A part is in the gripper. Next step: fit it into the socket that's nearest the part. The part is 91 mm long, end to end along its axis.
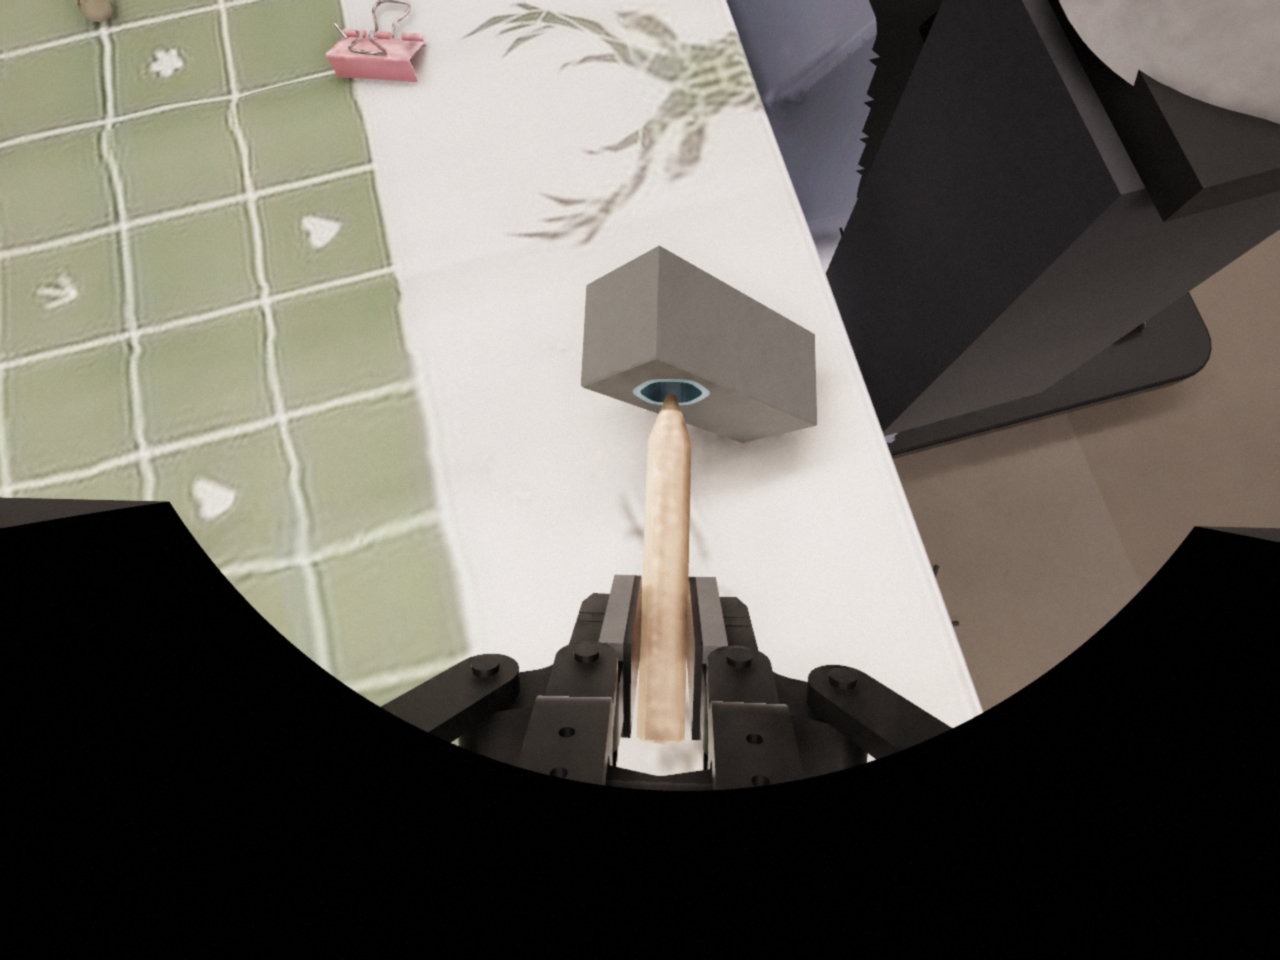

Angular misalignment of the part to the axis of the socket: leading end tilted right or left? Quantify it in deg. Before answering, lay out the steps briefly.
Leading end at [671, 395]
50 mm back along its center line: [665, 576]
If it were straight, that would be at [666, 576]
The difference has a component of 1.2 px left
At about 3.83 px/mm, that's 1.2 / 3.83 = 0.3 mm
Its rear end leans asin(0.3 / 50) = 0° that way
Answer: 0°
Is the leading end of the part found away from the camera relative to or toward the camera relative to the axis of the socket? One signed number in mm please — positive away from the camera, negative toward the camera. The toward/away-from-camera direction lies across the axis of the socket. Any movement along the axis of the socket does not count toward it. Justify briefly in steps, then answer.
Leading end at [671, 395], socket at [671, 392]
Gap along the axis ≈ 2.0 mm
Pushed straight in, it lands at [671, 389]
Its miss has a component of 3.6 px toward the camera
Scale that way ≈ 1.28 px/mm
Offset = 3.6 / 1.28 = 2.8 mm
Answer: -2.8
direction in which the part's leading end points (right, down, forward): [0.04, -0.97, 0.23]
